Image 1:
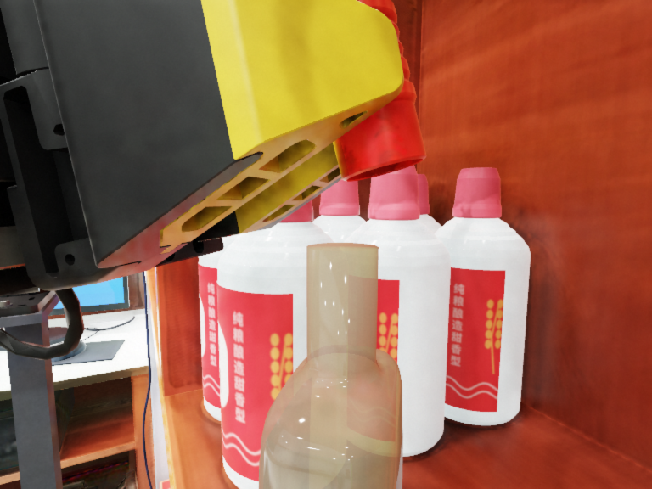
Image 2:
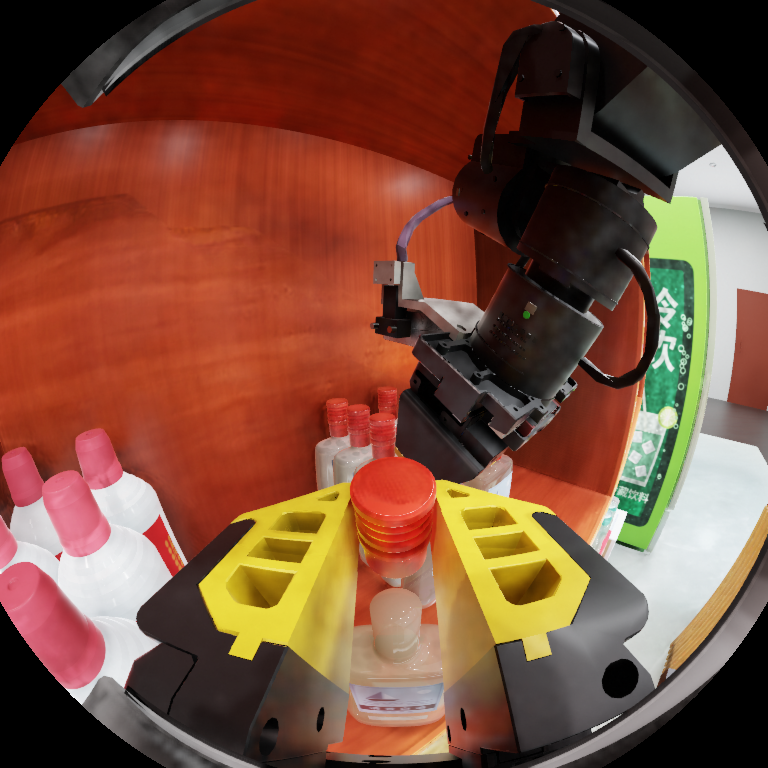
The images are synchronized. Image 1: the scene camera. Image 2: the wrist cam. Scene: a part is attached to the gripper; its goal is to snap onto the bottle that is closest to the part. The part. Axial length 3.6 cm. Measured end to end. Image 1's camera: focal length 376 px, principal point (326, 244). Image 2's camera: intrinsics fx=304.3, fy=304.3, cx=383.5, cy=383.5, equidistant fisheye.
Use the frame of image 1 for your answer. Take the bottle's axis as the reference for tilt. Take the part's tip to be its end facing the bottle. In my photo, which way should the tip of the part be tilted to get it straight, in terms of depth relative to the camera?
Away from the camera

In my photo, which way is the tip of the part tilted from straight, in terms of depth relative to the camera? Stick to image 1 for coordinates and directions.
Toward the camera

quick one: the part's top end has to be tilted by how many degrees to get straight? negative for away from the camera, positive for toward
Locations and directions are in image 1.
+3°

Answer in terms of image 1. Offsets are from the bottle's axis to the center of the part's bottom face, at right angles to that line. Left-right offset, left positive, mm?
-10.1 mm

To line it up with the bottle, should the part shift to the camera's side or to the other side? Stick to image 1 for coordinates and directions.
the other side

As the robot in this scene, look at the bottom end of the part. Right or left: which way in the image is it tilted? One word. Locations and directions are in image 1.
right
